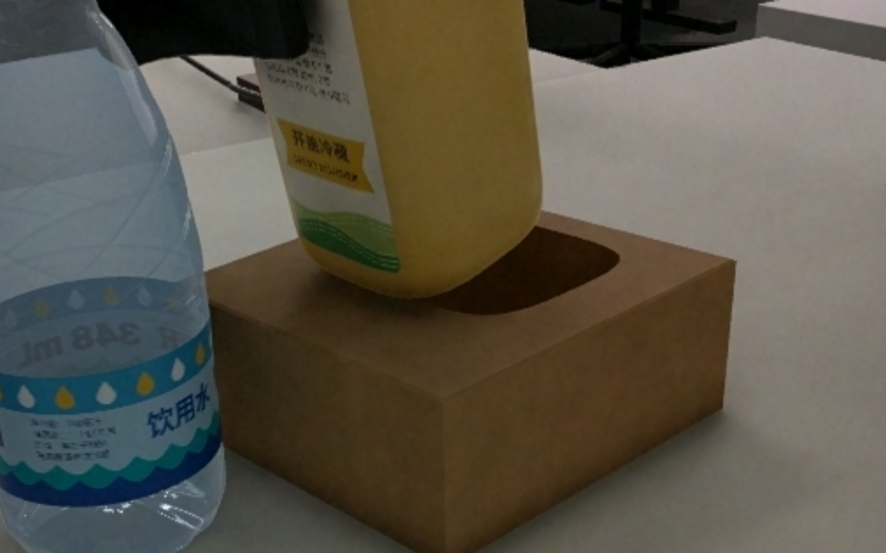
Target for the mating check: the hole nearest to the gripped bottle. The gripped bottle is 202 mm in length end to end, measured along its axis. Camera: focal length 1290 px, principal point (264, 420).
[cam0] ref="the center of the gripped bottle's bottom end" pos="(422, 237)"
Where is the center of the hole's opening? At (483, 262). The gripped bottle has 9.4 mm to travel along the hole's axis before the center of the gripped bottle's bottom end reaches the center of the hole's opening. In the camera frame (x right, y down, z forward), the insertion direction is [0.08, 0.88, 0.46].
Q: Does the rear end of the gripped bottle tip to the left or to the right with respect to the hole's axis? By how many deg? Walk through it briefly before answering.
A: Leading end at (422, 237)
50 mm back along its center line: (394, 82)
If it were straight, that would be at (418, 67)
The difference has a component of 22.9 px to the left
At about 3.64 px/mm, that's 22.9 / 3.64 = 6.3 mm
Its rear end leans asin(6.3 / 50) = 7° that way, so its leading end points to the right
=> left, 7 degrees
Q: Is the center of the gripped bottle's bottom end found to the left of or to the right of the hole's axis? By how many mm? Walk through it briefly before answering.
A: Leading end at (422, 237), hole at (483, 262)
Gap along the axis ≈ 9.4 mm
Pushed straight in, it lands at (423, 266)
Its miss has a component of 60.3 px to the left
Scale that way ≈ 3.36 px/mm
Offset = 60.3 / 3.36 = 17.9 mm
=> left, 17.9 mm
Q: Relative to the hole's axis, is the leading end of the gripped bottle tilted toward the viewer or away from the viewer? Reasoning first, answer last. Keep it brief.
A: If it were straight, the gripped bottle would be seen about 70° from end-on
It's seen about 59° from end-on
Its rear end leans 70 - 59 = 11° toward the viewer, so its leading end points away from the viewer
=> away
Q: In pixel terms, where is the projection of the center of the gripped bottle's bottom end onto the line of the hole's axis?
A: (483, 232)
